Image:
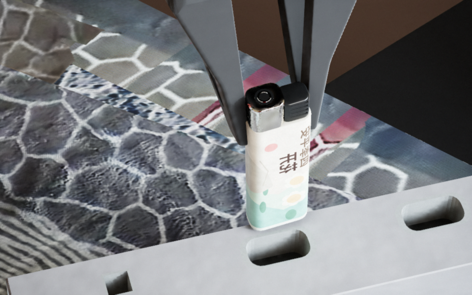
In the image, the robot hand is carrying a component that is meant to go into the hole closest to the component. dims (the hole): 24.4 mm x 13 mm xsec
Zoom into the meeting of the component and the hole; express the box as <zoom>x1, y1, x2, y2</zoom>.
<zoom>150, 55, 390, 295</zoom>
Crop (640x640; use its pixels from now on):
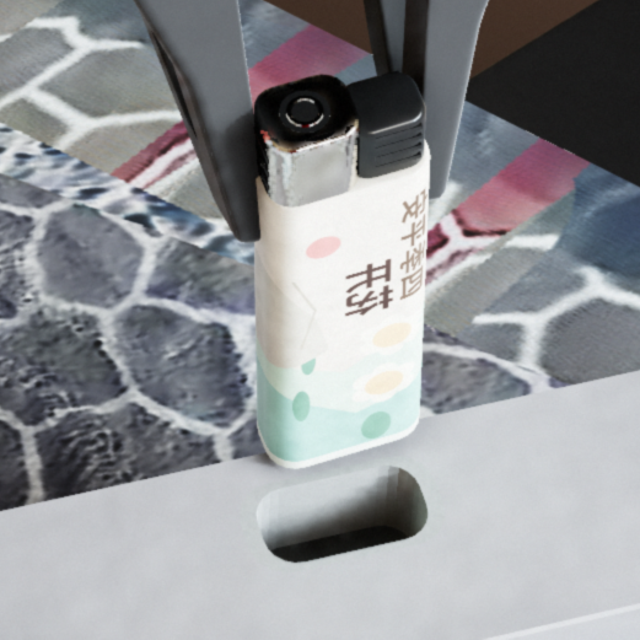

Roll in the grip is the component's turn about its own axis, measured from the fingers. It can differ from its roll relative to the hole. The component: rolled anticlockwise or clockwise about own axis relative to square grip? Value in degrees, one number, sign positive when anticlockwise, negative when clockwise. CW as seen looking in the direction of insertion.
3.0

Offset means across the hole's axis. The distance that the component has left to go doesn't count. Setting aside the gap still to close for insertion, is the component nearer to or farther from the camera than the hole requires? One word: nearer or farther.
farther

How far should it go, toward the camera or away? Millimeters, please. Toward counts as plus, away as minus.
+14.5 mm

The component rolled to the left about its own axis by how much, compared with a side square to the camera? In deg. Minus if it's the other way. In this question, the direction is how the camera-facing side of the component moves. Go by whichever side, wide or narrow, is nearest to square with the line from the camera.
-20.0

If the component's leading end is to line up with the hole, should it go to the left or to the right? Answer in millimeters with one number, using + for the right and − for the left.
1.6

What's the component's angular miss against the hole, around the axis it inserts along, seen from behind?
2.9 degrees counterclockwise

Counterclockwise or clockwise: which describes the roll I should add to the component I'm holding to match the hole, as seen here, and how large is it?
Clockwise, 2.9°.

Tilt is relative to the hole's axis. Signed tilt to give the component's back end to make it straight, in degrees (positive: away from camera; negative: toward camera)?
+3.4°

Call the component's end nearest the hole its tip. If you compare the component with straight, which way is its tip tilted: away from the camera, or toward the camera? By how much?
Away from the camera, 3.4 degrees

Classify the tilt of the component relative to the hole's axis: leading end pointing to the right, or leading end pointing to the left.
Right

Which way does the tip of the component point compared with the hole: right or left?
Right
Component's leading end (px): x=338, y=422
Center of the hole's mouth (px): x=342, y=513
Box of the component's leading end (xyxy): [257, 374, 419, 471]
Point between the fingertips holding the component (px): x=331, y=203
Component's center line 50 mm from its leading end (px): x=340, y=231
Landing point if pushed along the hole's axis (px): x=337, y=430
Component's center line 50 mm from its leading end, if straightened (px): x=354, y=214
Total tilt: 3.9 degrees
